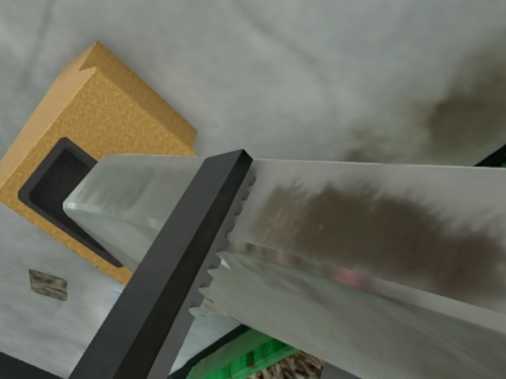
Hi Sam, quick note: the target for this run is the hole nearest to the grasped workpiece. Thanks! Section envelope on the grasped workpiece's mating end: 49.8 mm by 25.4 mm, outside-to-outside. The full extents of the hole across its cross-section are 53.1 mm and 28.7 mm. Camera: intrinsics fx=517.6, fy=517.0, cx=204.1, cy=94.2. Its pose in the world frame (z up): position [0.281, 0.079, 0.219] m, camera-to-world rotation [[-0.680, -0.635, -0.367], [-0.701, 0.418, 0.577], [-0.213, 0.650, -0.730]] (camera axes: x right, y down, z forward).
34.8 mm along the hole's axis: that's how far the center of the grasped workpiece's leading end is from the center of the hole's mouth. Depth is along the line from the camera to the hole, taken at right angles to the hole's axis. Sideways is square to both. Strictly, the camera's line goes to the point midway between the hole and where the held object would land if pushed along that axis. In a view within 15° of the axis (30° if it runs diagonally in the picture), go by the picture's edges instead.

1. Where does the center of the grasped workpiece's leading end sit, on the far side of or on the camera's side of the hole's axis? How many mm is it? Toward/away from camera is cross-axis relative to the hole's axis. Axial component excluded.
0 mm
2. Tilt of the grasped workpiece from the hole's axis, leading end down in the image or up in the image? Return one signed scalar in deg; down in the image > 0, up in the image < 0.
4
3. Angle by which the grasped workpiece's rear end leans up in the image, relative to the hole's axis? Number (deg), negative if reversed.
4
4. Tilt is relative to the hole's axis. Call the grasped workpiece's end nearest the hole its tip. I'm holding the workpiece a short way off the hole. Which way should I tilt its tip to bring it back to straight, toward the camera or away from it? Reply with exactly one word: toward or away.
away
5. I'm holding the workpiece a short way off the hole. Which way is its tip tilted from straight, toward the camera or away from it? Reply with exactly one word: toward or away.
toward
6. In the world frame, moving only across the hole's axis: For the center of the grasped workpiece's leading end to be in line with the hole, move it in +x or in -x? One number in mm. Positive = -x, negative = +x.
0
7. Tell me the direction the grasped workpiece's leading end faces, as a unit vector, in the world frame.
[0.02, 0.90, -0.44]
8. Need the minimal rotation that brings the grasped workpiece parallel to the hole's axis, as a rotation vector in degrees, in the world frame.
[-4, 0, 1]
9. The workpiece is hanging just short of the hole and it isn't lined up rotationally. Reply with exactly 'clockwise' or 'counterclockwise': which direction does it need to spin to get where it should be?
counterclockwise
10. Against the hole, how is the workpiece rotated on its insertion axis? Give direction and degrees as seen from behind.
Clockwise 6°
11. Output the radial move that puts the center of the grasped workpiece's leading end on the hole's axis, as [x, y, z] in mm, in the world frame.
[-0.1, -0.1, -0.2]
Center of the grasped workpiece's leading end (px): (119, 217)
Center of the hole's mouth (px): (92, 204)
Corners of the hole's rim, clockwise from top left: (67, 144), (152, 209), (117, 262), (25, 198)
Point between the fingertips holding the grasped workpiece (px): (303, 244)
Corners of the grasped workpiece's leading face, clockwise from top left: (105, 159), (171, 223), (133, 274), (61, 211)
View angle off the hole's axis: 20°
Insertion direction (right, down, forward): [-0.50, 0.04, 0.86]
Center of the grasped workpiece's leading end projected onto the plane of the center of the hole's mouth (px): (92, 204)
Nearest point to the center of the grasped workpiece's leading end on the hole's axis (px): (120, 217)
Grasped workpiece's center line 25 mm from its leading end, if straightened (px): (145, 229)
